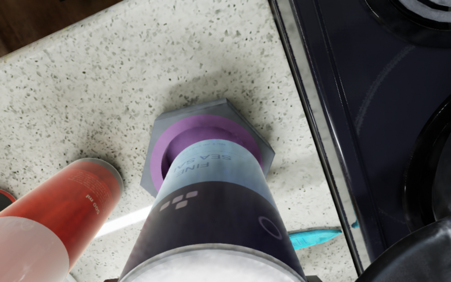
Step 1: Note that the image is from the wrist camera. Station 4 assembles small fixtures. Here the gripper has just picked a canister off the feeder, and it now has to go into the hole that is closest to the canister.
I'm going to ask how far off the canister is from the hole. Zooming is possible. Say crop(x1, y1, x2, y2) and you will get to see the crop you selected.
crop(70, 42, 310, 282)
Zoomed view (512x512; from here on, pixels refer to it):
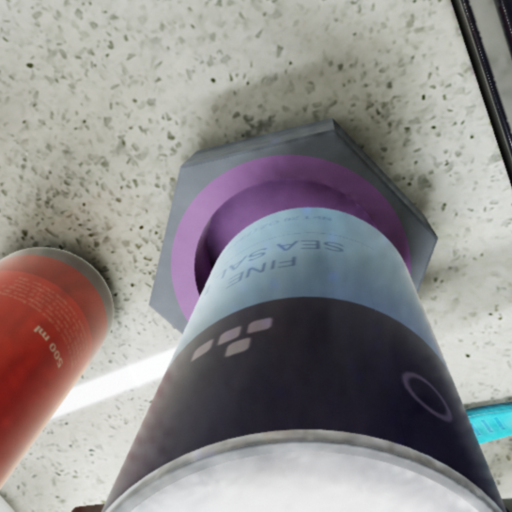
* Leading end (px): [310, 307]
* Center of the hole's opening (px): [291, 272]
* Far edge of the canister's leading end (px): [304, 397]
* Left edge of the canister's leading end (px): [205, 301]
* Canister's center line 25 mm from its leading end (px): [310, 337]
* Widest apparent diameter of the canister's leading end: 208 px
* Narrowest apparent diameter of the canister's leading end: 189 px
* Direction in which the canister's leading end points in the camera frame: [-0.03, -0.28, 0.96]
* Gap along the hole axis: 0.034 m
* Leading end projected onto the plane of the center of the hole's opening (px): [311, 274]
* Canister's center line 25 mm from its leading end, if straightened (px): [309, 338]
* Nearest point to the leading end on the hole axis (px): [288, 305]

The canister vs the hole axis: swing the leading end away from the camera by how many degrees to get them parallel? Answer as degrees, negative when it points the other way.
0

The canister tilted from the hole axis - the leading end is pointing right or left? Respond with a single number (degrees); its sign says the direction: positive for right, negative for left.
-1

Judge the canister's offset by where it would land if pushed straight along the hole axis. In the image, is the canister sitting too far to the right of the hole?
Yes
